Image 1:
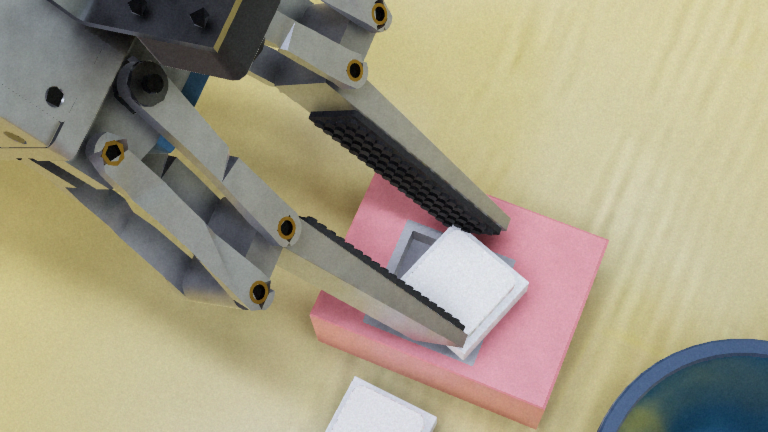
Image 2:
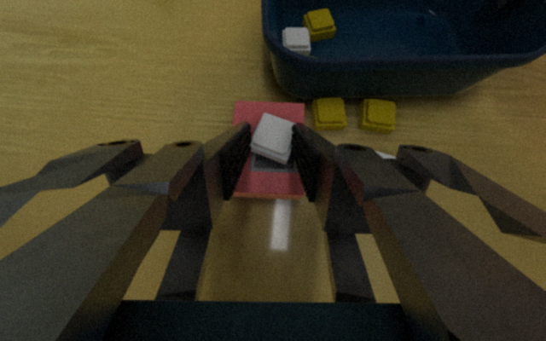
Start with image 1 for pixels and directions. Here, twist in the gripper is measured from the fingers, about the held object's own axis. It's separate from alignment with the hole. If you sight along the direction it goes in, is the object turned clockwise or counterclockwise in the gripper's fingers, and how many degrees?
Clockwise, 21.6 degrees

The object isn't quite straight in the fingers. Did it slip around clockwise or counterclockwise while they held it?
It slipped around clockwise, 21.6 degrees.

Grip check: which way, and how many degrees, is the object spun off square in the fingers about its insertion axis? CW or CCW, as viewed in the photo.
CW 21.6°

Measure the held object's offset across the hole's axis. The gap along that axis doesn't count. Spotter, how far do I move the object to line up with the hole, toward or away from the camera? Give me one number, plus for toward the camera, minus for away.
-1 mm

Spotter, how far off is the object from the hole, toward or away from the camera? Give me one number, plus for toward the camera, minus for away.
+1 mm

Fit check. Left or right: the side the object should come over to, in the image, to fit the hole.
Left

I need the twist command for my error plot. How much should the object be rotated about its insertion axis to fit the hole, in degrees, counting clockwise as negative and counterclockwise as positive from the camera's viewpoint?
19.6°

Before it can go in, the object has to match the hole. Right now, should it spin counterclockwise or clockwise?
counterclockwise
